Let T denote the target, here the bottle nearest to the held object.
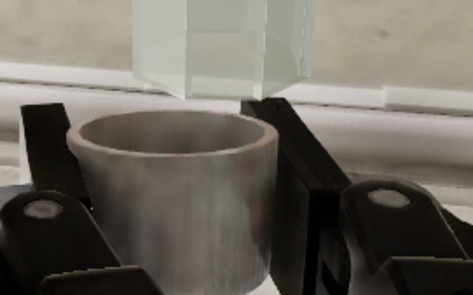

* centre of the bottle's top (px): x=217, y=61
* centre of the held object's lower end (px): x=170, y=128
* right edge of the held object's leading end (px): x=279, y=131
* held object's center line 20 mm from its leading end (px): x=168, y=251
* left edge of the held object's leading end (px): x=66, y=126
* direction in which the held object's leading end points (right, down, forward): [-0.03, -0.97, -0.23]
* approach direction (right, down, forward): [-0.08, -0.88, -0.46]
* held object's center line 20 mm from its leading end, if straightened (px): x=168, y=236
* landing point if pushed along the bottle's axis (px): x=171, y=66
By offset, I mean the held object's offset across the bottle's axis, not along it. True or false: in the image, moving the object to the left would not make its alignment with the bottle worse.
False
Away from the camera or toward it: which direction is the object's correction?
Away from the camera.
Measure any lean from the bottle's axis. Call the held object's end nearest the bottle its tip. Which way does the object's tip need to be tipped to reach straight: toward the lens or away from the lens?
Toward the lens, by 15°.
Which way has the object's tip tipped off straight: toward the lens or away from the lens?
Away from the lens, by 15°.
